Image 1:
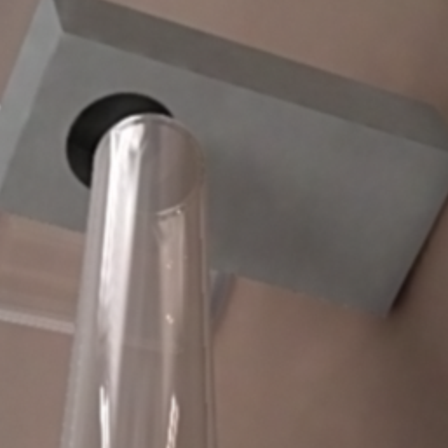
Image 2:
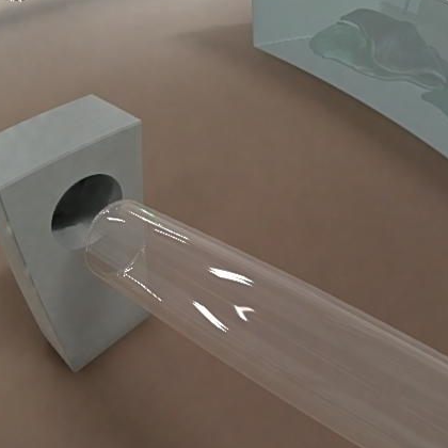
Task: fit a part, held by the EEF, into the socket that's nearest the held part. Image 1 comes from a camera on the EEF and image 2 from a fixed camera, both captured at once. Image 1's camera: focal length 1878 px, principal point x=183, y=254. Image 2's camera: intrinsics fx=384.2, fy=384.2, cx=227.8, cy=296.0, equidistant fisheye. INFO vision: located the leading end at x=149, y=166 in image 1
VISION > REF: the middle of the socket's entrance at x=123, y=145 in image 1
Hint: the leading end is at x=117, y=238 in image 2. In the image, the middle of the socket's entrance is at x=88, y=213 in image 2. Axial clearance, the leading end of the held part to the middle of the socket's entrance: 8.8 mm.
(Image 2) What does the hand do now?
Swing the part's tail end 7.9° down in the image and 8.9° away from the camera, pivoting on its leading end. Move the part 3.1 mm toward the camera. Then push it straight in.
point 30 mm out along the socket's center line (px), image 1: x=151, y=232
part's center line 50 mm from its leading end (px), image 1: x=145, y=292
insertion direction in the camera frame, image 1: [-0.17, -0.49, 0.86]
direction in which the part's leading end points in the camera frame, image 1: [0.00, -0.39, 0.92]
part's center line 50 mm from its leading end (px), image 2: x=325, y=357
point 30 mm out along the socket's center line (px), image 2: x=179, y=293
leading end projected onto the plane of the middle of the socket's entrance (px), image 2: x=94, y=219
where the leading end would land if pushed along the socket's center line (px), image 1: x=141, y=142
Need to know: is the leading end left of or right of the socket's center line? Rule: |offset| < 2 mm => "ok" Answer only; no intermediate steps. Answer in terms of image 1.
right
